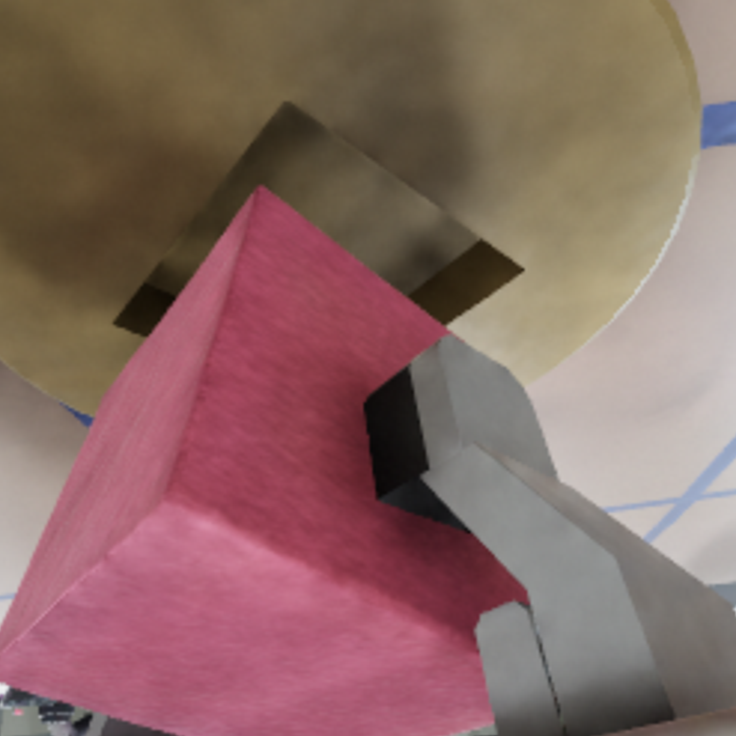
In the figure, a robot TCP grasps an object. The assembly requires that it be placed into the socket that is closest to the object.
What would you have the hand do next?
Tilt the object's tail end 8° right and 15° away from the camera, pivoting on its leading end. Move the object 4.9 mm right and 2.9 mm towards the camera. Then slide it straight in.
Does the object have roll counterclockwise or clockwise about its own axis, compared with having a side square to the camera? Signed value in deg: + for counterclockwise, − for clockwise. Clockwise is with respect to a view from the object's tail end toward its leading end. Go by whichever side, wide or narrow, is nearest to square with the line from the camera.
-32
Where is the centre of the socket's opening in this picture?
(314, 298)
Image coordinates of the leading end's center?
(299, 387)
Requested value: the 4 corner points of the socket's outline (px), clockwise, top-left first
(286, 99), (528, 269), (329, 405), (107, 326)
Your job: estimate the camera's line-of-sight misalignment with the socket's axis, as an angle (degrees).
50°
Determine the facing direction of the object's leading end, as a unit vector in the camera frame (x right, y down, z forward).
[0.08, -0.74, 0.67]
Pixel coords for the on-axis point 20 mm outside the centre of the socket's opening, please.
(323, 379)
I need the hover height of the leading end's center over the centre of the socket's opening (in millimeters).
19.4 mm
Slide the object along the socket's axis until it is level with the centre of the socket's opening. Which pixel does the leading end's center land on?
(291, 309)
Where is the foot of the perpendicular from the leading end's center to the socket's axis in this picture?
(323, 377)
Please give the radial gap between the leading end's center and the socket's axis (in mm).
5.7 mm
